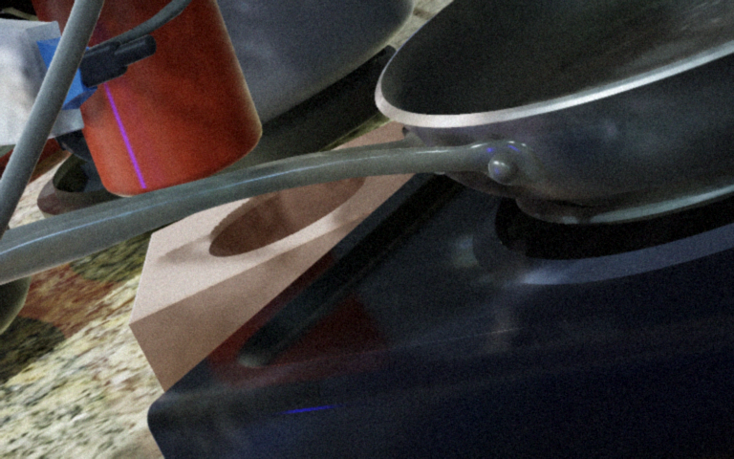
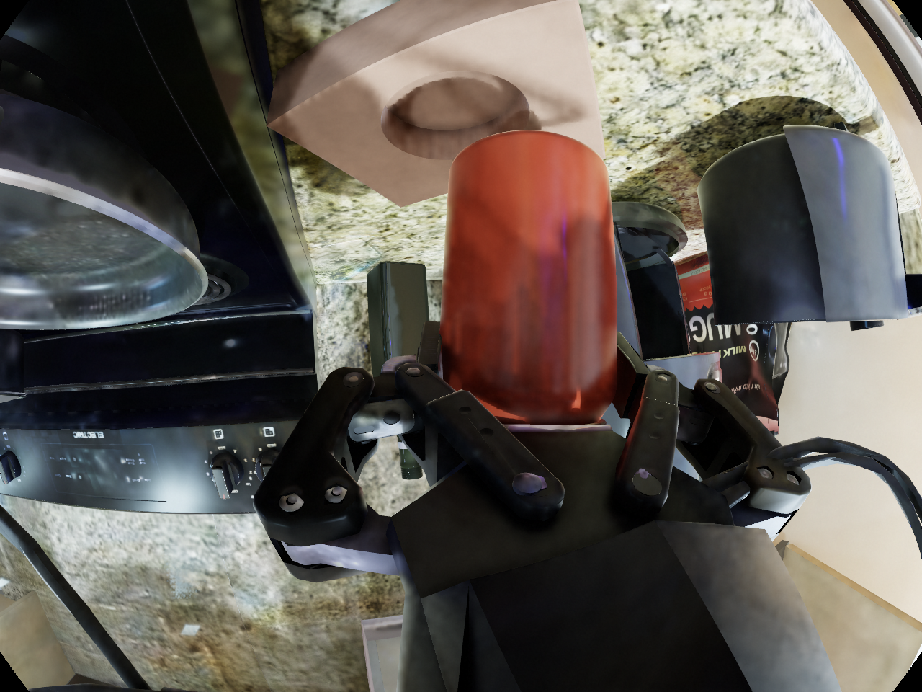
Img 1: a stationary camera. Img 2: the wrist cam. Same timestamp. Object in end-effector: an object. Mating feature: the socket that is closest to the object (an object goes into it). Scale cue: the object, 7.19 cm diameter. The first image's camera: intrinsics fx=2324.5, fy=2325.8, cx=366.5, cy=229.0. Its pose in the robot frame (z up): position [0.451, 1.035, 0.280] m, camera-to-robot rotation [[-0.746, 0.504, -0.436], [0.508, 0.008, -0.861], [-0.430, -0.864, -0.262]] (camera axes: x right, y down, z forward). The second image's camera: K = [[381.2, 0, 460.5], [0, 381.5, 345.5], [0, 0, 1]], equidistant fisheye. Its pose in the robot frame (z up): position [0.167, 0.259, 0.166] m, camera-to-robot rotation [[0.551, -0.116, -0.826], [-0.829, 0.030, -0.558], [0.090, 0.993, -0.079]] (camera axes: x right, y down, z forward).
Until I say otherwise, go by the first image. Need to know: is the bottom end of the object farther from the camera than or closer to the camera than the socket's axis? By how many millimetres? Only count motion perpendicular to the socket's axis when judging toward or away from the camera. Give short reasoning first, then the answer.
The first image: leading end at (185,163), socket at (287,212)
The second image: leading end at (528,171), socket at (455,121)
Let g be the gap along the axis, d the offset away from the first image's camera, and s the offset to the right in the first image
s ≈ -29.0 mm
In the first image it looks 38.1 mm out along the axis: 0.97 g + 0.24 d = 38.1
In the second image it looks 30.5 mm across the axis (right is positive): 0.48 d - 0.88 s = 30.5
Solving: g = 36.7 mm, d = 10.4 mm
Final answer: Farther, 10.4 mm

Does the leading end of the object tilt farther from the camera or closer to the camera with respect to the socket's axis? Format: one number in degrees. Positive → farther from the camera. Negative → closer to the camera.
4

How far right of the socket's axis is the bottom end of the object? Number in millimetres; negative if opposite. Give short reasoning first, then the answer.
Leading end at (185,163), socket at (287,212)
Gap along the axis ≈ 36.7 mm
Pushed straight in, it lands at (224,238)
Its miss has a component of 67.8 px left
Scale that way ≈ 2.33 px/mm
Offset = 67.8 / 2.33 = 29.1 mm
Final answer: -29.1

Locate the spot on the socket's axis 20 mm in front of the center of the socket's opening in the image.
(266,171)

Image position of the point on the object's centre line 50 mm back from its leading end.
(145,56)

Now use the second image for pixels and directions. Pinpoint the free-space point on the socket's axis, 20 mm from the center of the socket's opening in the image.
(459,152)

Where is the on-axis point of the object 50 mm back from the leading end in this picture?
(529,275)

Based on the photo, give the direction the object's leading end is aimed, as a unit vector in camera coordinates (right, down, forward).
[0.04, -1.00, 0.08]

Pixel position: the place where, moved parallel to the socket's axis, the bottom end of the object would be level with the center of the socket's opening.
(516,111)
